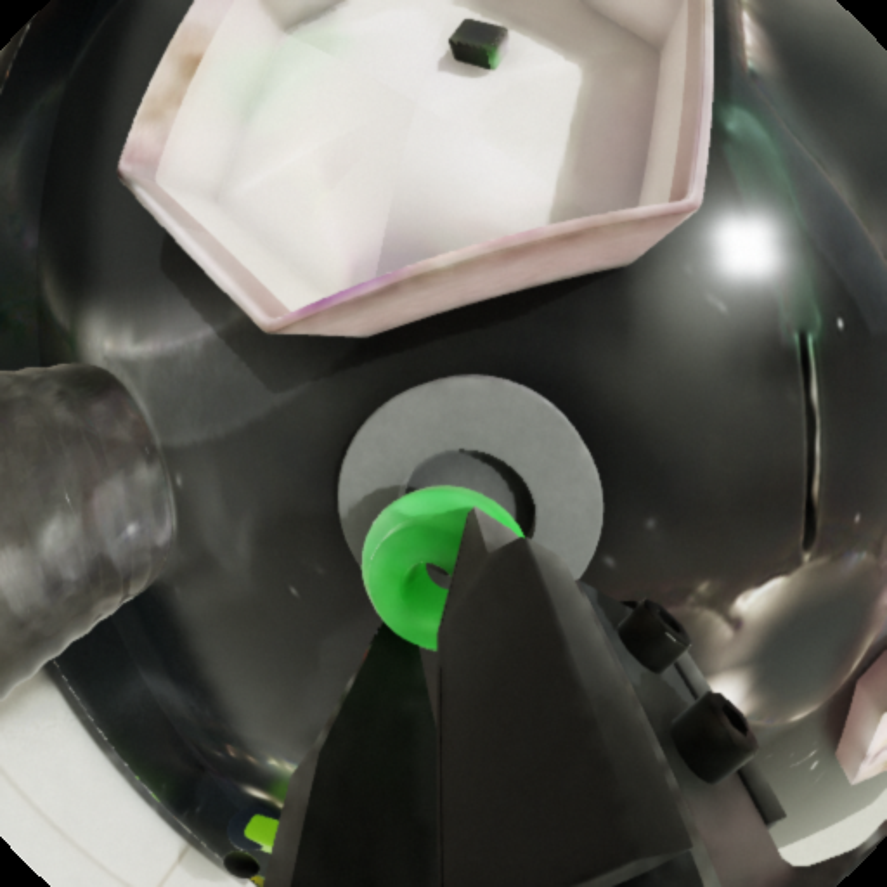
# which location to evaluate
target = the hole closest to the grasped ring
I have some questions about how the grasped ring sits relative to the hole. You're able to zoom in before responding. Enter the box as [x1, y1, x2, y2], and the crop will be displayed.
[340, 390, 620, 670]
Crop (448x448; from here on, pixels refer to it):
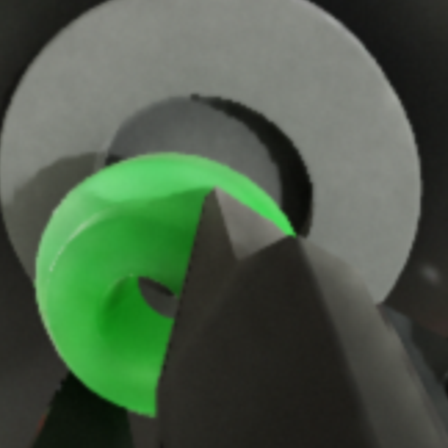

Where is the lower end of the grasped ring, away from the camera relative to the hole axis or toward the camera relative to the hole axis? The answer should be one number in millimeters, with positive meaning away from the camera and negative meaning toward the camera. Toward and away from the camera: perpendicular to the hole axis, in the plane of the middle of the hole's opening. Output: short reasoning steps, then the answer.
Leading end at [175, 282], hole at [199, 205]
Gap along the axis ≈ 22.7 mm
Pushed straight in, it lands at [201, 210]
Its miss has a component of 3.6 px away from the camera
Scale that way ≈ 5.86 px/mm
Offset = 3.6 / 5.86 = 0.6 mm
Answer: 0.6

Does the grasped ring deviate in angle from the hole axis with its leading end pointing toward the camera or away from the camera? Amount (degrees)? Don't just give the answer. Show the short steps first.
Leading end at [175, 282]
10 mm back along its center line: [148, 312]
If it were straight, that would be at [159, 327]
The difference has a component of 9.0 px toward the camera
At about 7.32 px/mm, that's 9.0 / 7.32 = 1.2 mm
Its back end leans asin(1.2 / 10) = 7° that way, so its leading end points away from the camera
Answer: 7° away
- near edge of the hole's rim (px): [236, 101]
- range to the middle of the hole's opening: 10.1 cm
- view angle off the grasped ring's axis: 26°
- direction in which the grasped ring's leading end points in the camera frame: [0.30, -0.05, 0.95]
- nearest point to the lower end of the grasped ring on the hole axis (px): [172, 277]
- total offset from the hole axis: 0.9 mm
